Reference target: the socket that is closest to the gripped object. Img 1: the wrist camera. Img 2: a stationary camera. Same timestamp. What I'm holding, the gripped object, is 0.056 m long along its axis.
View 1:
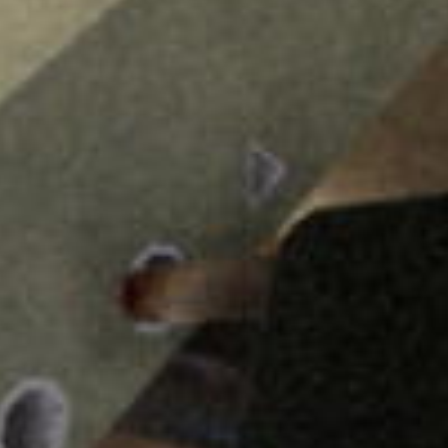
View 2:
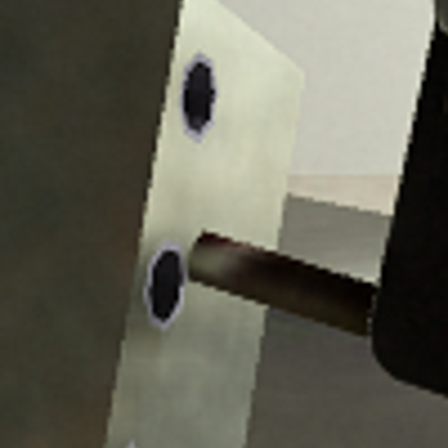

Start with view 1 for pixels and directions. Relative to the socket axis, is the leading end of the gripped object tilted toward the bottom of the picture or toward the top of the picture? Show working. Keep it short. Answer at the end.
Leading end at [140, 295]
10 mm back along its center line: [253, 285]
If it were straight, that would be at [246, 312]
The difference has a component of 27.3 px toward the top of the picture
At about 14.16 px/mm, that's 27.3 / 14.16 = 1.9 mm
Its tail end leans asin(1.9 / 10) = 11° that way, so its leading end points toward the bottom of the picture
Answer: down
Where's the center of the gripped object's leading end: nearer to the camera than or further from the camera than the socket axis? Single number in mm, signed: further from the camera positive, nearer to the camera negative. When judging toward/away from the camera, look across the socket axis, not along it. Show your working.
View 1: leading end at [140, 295], socket at [157, 289]
View 2: leading end at [199, 256], socket at [166, 285]
Let g be the gap along the axis, d the offset away from view 1's camera, and s the offset downward in view 1
s ≈ 0.7 mm
In view 1 it looks -1.1 mm out along the axis: 0.75 g + 0.66 d = -1.1
In view 2 it looks 2.3 mm out along the axis: 0.9 g - 0.35 d - 0.26 s = 2.3
Solving: g = 1.5 mm, d = -3.3 mm
Answer: -3.3
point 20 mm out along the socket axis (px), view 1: [374, 322]
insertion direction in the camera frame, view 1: [-0.85, -0.09, 0.52]
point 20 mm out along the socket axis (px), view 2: [409, 312]
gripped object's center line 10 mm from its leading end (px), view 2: [315, 293]
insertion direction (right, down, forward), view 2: [-0.95, -0.10, 0.30]
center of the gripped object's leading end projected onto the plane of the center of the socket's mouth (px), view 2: [182, 254]
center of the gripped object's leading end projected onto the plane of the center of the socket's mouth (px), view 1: [126, 293]
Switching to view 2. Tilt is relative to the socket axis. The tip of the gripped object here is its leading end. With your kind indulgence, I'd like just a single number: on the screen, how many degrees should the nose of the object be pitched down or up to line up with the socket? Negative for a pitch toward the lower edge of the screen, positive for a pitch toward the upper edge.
-11°
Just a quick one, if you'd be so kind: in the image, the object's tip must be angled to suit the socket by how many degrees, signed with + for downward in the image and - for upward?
+11°
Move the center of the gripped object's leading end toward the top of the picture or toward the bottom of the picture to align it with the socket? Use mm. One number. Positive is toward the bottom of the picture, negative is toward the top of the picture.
+2.5
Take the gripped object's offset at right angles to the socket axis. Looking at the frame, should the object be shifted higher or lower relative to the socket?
Lower
